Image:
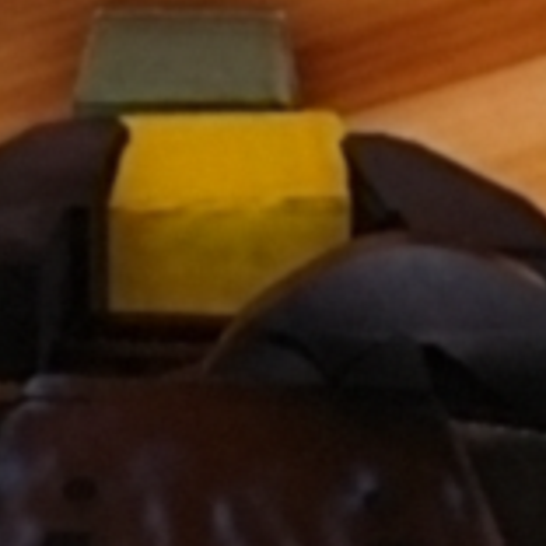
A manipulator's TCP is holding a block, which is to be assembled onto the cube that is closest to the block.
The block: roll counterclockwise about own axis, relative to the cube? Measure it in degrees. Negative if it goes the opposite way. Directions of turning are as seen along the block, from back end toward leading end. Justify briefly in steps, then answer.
Across its leading end, its midline runs from [121, 217] to [340, 213]
Matched to the cube, that would run from [120, 214] to [340, 217]
So it's rolled about 2° counterclockwise
Final answer: 2
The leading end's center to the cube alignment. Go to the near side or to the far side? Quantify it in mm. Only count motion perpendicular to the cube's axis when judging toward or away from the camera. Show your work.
Leading end at [230, 215], cube at [185, 196]
Gap along the axis ≈ 4.7 mm
Pushed straight on, it lands at [229, 194]
Its miss has a component of 2.0 px to the near side
Scale that way ≈ 6.27 px/mm
Offset = 2.0 / 6.27 = 0.3 mm
Final answer: far side, 0.3 mm
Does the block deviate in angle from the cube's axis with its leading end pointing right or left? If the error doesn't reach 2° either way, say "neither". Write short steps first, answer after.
Leading end at [230, 215]
20 mm back along its center line: [231, 292]
If it were straight, that would be at [233, 322]
The difference has a component of 2.6 px left
At about 8.82 px/mm, that's 2.6 / 8.82 = 0.3 mm
Its back end leans asin(0.3 / 20) = 1° that way, so its leading end points right
Final answer: neither
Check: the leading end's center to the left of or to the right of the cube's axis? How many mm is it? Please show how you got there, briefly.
Leading end at [230, 215], cube at [185, 196]
Gap along the axis ≈ 4.7 mm
Pushed straight on, it lands at [229, 194]
Its miss has a component of 43.8 px right
Scale that way ≈ 7.36 px/mm
Offset = 43.8 / 7.36 = 6.0 mm
Final answer: right, 6.0 mm
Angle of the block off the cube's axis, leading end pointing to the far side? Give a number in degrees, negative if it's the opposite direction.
11
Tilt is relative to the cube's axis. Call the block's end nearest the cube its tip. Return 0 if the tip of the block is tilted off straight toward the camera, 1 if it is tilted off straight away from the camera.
1
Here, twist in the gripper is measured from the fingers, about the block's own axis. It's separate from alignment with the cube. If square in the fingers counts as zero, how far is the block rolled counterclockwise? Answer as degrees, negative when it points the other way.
2
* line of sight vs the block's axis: 24°
